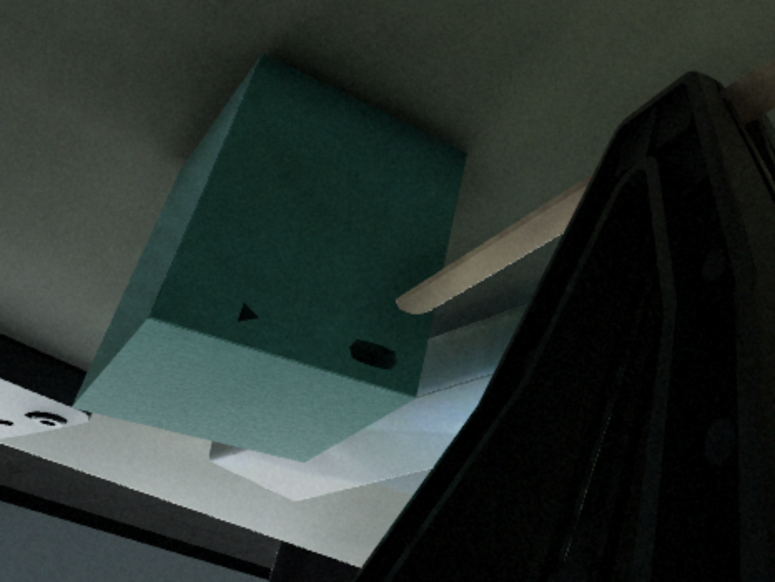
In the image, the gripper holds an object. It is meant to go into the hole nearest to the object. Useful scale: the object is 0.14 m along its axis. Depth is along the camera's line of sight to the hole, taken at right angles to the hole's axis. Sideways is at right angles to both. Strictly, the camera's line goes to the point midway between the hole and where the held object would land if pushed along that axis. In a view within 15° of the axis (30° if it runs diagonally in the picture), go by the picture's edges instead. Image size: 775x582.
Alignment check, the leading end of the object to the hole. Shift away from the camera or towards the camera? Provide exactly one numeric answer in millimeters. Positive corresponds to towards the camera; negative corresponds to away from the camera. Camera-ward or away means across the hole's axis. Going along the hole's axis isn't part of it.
4.2

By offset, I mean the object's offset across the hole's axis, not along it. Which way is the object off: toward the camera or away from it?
Away from the camera, 4.2 mm.

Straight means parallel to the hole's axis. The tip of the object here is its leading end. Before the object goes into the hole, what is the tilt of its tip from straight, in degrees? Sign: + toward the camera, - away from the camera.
-3.5°

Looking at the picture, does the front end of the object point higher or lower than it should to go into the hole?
higher

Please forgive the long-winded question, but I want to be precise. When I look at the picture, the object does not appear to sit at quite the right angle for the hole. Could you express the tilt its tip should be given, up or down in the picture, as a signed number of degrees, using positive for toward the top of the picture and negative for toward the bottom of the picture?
-2.3°

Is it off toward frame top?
Yes

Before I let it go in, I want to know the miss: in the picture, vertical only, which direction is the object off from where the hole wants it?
Up
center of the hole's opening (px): (373, 354)
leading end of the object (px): (406, 309)
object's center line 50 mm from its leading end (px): (583, 200)
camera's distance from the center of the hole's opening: 15.4 cm
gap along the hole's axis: 9.1 mm
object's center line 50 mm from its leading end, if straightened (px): (588, 177)
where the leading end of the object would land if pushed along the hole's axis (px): (381, 327)
